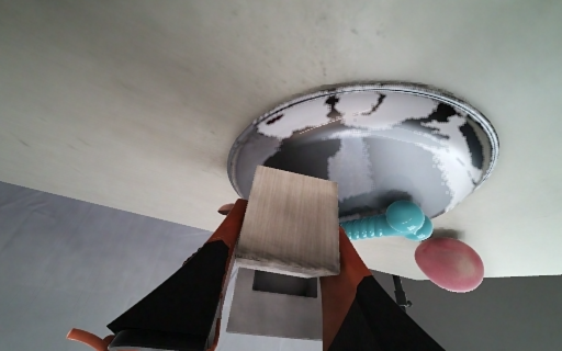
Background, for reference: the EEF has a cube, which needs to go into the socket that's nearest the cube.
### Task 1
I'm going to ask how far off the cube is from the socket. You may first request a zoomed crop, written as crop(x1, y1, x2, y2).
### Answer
crop(200, 150, 380, 330)
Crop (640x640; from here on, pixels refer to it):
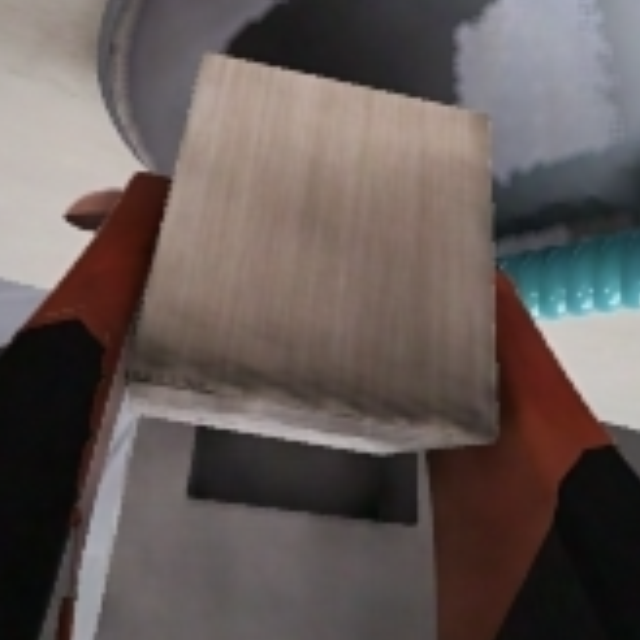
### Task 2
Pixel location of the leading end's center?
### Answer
[276, 301]
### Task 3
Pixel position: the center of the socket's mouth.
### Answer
[314, 382]
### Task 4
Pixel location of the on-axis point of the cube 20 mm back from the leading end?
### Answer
[296, 275]
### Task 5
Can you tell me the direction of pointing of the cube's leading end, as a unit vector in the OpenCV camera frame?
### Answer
[-0.19, 0.49, 0.85]
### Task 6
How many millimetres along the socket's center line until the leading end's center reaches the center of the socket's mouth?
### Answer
Can't tell exactly from this far: about 19 to 37 mm. A closer look would settle it.
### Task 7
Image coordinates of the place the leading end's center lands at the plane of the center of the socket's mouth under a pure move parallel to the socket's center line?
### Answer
[249, 332]
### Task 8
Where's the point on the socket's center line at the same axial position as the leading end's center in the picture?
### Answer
[352, 358]
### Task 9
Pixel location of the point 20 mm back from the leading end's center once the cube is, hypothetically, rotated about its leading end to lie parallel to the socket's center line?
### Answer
[301, 271]
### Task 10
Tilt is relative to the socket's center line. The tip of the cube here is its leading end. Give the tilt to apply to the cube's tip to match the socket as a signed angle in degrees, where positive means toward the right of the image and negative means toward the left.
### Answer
-3°
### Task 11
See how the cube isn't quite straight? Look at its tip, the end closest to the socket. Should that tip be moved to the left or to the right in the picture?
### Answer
Left
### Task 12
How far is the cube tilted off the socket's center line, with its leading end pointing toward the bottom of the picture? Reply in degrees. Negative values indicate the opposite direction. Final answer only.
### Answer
-2
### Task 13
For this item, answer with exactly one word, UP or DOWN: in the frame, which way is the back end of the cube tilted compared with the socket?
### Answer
DOWN
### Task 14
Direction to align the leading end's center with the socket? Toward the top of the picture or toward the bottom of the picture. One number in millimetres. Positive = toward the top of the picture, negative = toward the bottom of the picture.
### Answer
-10
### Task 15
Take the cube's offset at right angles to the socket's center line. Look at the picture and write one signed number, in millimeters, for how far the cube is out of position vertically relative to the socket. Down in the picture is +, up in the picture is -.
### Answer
-10 mm
